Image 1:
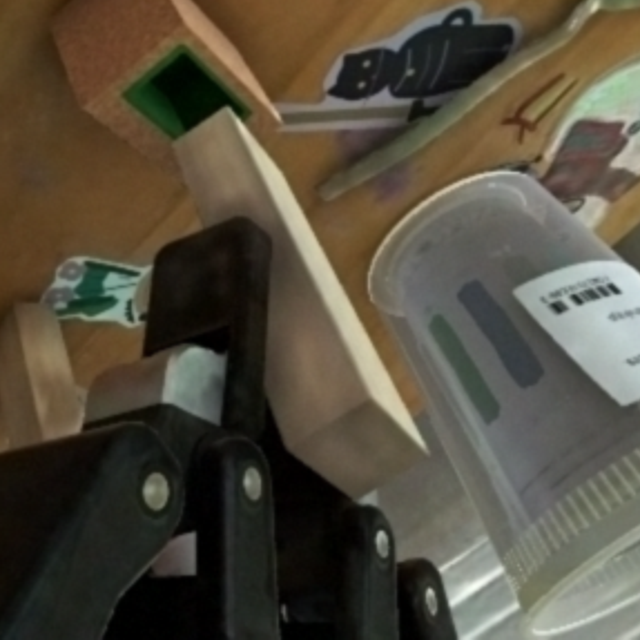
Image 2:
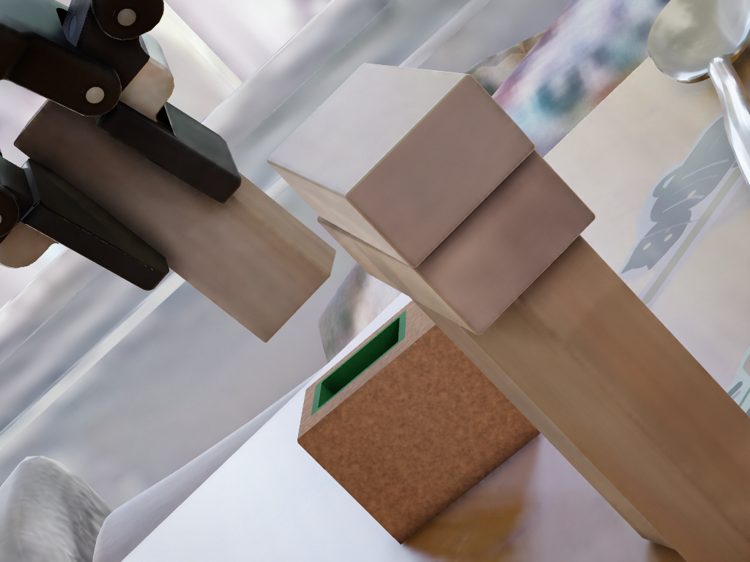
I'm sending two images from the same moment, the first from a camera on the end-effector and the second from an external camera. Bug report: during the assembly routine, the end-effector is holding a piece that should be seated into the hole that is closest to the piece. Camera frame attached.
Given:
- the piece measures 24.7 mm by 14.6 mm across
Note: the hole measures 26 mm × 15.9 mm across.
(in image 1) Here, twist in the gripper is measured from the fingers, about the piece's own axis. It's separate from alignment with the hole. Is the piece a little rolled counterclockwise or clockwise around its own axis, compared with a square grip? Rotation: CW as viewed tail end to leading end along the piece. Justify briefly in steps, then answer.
Across its leading end, its midline runs from [200, 176] to [255, 139]
Square in the fingers, that would run from [202, 178] to [254, 137]
So it's rolled about 6° clockwise
Answer: Clockwise
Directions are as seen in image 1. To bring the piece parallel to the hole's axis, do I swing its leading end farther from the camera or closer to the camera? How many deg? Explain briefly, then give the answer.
If it were straight, the piece would be seen about 46° from end-on
It's seen about 40° from end-on
Its tail end leans 46 - 40 = 6° closer to the camera, so its leading end points farther from the camera
Answer: Closer, 6 degrees
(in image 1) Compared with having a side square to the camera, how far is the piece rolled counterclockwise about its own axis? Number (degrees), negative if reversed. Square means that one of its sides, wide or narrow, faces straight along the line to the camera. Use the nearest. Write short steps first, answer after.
Across its leading end, its midline runs from [200, 176] to [255, 139]
Square to the camera, that would run from [197, 172] to [258, 144]
So it's rolled about 12° counterclockwise
Answer: +12
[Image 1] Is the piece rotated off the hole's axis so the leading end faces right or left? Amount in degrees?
Right, 3 degrees
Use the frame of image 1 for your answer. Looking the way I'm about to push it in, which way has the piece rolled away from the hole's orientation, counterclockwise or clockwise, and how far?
Clockwise, 5°.
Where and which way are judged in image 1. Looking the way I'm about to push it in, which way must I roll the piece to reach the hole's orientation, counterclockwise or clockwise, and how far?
Counterclockwise, 5°.
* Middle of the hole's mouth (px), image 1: [190, 104]
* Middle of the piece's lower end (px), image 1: [228, 158]
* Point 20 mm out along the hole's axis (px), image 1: [218, 158]
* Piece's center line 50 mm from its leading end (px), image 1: [305, 327]
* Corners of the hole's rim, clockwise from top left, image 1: [129, 96], [183, 51], [245, 112], [196, 152]
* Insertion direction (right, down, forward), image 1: [-0.38, -0.66, 0.64]
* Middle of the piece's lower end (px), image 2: [301, 297]
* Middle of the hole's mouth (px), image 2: [359, 362]
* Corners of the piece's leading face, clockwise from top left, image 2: [337, 250], [331, 275], [265, 344], [273, 318]
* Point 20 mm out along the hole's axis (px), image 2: [302, 304]
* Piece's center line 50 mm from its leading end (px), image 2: [137, 166]
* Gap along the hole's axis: 21.0 mm
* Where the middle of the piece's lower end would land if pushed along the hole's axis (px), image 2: [361, 357]
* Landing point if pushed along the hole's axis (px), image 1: [197, 101]
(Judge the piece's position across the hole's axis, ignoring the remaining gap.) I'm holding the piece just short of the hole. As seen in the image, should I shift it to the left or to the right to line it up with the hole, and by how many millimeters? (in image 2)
To the left, 1.2 mm
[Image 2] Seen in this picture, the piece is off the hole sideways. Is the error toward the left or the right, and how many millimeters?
Toward the right, 1.2 mm
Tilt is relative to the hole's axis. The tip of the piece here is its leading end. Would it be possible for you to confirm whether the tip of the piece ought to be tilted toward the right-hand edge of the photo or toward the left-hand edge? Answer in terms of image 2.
It ought to be tilted toward the left-hand edge.
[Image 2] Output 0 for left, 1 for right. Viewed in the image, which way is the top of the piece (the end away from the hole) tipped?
0
